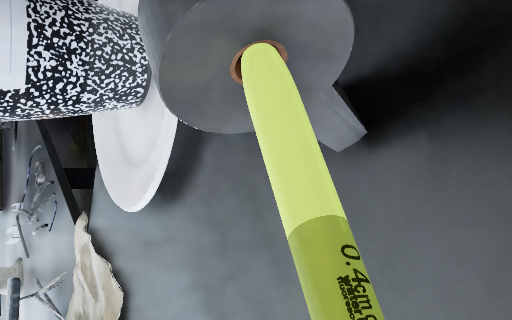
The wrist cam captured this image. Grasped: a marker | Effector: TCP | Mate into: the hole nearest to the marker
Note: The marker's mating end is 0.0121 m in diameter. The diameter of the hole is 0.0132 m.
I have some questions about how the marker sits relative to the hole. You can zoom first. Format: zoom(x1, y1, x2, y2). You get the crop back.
zoom(170, 0, 410, 240)
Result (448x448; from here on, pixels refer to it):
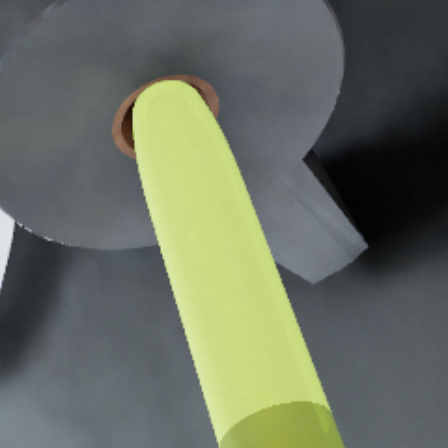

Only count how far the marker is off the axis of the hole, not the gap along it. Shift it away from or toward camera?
Away

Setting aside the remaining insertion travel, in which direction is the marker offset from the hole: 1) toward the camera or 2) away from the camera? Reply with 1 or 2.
1

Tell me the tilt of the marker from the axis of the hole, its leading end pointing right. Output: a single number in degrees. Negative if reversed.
5

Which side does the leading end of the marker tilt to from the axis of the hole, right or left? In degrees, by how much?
5 degrees right

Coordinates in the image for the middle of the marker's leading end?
(164, 102)

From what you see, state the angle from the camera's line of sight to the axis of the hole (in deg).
46

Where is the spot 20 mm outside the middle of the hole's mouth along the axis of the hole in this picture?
(214, 221)

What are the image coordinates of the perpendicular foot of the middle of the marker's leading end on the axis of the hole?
(176, 142)

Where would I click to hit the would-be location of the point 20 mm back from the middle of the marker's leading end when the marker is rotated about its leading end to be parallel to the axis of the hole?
(215, 210)

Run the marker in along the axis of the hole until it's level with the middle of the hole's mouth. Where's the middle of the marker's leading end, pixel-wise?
(153, 79)
